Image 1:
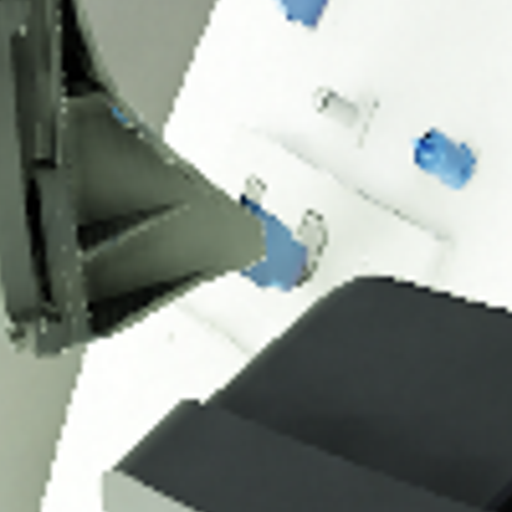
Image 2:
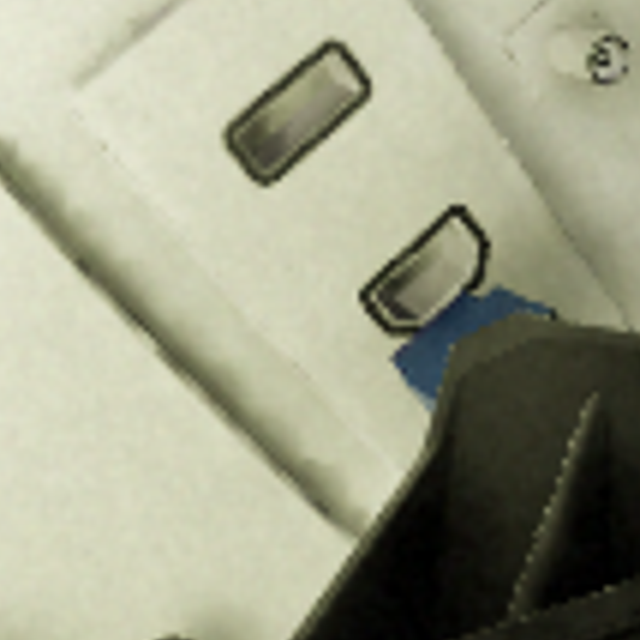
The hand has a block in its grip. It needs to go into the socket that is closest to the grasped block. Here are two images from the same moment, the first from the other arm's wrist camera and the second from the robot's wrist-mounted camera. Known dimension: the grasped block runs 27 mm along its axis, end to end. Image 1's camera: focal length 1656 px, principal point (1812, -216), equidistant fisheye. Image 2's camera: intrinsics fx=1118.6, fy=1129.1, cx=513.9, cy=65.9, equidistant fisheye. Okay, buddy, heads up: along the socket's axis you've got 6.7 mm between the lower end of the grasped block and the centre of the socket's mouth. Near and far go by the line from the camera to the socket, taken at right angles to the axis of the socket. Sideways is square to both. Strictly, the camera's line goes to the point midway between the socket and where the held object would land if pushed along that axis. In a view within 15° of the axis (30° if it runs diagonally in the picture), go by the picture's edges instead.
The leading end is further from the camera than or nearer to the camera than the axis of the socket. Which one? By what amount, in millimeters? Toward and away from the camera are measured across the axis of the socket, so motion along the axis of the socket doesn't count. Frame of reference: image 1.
4.9 mm nearer
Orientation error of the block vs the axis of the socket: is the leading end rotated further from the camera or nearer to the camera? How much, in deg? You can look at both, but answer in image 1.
3° nearer
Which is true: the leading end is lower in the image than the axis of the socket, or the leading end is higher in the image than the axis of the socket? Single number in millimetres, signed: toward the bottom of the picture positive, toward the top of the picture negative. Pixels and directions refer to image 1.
6.8
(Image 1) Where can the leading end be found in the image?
(294, 268)
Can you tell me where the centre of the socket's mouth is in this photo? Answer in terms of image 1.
(306, 250)
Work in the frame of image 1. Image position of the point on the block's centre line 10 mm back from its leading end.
(272, 254)
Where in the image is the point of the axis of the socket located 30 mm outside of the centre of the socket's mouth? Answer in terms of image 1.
(240, 217)
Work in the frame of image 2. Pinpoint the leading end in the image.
(438, 340)
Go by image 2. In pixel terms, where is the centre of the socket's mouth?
(431, 278)
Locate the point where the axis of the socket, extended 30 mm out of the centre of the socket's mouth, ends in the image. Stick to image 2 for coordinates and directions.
(521, 344)
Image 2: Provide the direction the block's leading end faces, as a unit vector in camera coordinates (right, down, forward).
[-0.53, -0.05, 0.85]
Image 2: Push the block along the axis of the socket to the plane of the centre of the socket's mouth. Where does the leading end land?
(420, 325)
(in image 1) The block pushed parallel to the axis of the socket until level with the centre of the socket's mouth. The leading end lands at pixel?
(308, 275)
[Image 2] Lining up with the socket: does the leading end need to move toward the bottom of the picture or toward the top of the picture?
Up
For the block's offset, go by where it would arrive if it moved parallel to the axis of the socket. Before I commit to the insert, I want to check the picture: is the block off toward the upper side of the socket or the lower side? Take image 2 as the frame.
It's off toward the lower side in the picture.
